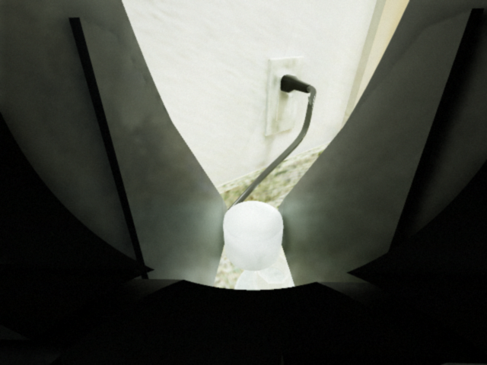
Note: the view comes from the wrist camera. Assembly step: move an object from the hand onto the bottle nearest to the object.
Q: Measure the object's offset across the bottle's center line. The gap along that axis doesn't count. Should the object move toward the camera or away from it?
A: away
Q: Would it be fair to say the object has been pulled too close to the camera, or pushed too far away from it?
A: pulled
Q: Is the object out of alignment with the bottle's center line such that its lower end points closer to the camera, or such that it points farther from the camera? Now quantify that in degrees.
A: 4.2° closer
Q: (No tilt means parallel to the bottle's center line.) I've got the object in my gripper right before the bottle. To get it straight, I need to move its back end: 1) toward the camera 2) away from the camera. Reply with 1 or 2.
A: 1
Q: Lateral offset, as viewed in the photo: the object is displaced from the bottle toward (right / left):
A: Left
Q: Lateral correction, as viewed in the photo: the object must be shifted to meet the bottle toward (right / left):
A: Right
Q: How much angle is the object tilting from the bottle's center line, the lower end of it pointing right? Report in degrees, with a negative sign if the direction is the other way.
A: +0.4
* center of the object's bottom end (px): (252, 245)
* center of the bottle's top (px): (273, 267)
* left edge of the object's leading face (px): (225, 242)
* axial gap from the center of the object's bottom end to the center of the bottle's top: 37.4 mm
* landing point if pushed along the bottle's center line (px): (252, 282)
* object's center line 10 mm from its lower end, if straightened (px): (252, 233)
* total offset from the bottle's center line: 17.8 mm
